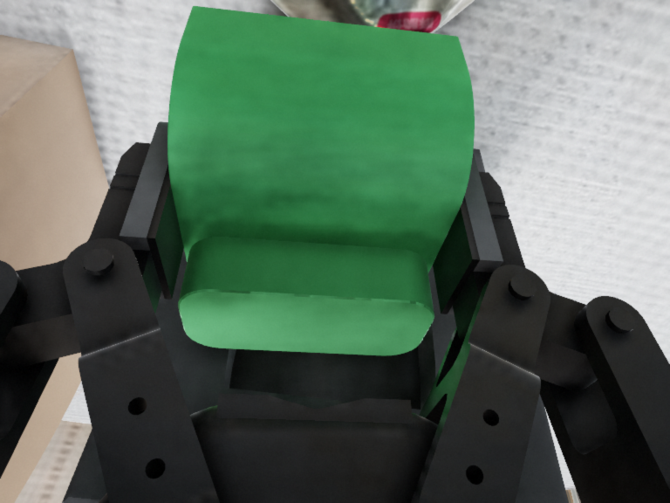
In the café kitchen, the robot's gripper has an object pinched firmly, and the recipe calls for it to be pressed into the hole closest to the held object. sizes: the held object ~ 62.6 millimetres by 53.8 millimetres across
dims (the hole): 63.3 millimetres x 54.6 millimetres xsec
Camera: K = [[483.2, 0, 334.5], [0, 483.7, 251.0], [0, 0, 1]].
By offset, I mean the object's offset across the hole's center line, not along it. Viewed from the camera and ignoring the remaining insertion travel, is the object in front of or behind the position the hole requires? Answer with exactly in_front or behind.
behind

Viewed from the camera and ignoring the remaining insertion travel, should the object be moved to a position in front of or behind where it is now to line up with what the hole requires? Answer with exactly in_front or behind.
in_front

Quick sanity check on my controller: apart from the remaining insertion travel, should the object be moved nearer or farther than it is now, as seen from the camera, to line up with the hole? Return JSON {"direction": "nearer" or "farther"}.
{"direction": "nearer"}

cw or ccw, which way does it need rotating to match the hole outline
cw

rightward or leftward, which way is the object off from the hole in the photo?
leftward

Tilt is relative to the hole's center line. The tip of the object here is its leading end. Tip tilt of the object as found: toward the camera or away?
As found, the tip is tilted 5° away from the camera.

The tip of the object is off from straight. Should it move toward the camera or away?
toward
